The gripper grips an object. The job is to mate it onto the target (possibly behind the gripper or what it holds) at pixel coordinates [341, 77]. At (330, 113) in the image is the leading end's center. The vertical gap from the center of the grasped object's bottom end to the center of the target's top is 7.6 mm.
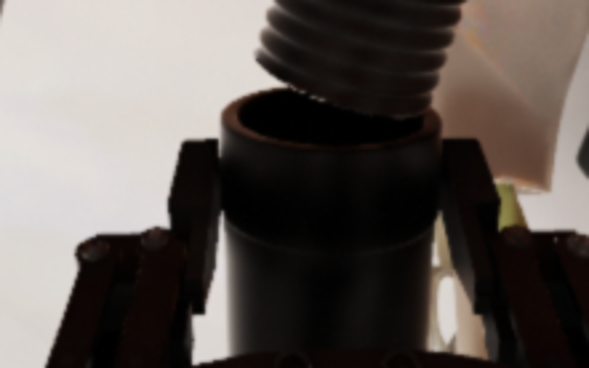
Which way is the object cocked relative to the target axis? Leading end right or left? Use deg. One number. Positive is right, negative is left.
-16
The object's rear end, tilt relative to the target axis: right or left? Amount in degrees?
right, 16°
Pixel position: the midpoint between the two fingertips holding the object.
(330, 177)
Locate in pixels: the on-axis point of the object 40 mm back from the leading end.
(327, 303)
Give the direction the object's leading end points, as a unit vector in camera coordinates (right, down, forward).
[0.01, -0.99, -0.16]
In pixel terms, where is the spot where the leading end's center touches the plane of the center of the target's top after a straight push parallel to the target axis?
(341, 77)
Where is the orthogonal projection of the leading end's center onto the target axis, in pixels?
(330, 113)
